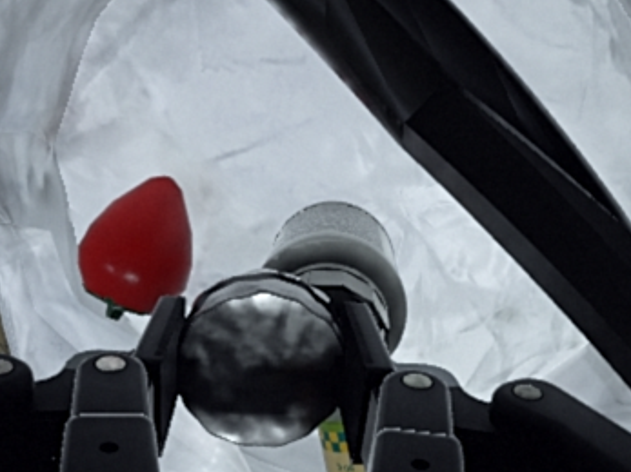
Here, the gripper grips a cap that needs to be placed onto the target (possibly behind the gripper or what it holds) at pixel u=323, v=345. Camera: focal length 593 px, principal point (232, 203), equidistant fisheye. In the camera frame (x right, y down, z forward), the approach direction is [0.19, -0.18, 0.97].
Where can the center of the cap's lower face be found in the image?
(261, 348)
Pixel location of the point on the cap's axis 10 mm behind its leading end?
(260, 365)
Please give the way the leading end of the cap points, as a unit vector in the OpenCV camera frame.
[0.07, -0.16, 0.99]
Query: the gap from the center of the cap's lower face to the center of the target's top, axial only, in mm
9.6
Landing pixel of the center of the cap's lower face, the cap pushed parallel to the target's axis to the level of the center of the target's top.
(267, 332)
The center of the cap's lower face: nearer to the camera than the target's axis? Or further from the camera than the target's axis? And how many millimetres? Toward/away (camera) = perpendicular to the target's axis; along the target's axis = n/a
0.1 mm nearer
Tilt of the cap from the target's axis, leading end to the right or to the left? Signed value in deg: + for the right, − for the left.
-7
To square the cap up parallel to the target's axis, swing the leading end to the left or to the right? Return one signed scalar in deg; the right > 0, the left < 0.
7
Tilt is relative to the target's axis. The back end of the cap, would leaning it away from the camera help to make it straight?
Yes
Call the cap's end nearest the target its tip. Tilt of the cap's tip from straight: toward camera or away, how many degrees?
Away, 3°
